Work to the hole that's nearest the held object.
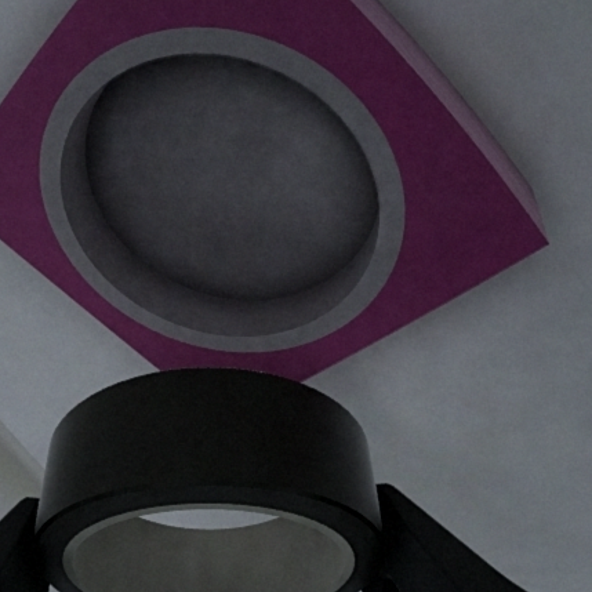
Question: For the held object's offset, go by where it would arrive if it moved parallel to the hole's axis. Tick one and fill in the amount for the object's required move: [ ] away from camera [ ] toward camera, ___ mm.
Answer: Toward camera, 27 mm

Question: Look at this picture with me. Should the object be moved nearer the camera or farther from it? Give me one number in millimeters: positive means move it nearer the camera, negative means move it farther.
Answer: +27 mm

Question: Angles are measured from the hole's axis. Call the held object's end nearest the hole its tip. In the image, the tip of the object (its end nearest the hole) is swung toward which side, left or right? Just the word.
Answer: left

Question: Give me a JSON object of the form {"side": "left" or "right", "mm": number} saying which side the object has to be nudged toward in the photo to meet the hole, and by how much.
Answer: {"side": "left", "mm": 14}

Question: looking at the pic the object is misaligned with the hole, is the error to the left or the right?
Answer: to the right

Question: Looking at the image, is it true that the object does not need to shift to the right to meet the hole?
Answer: Yes
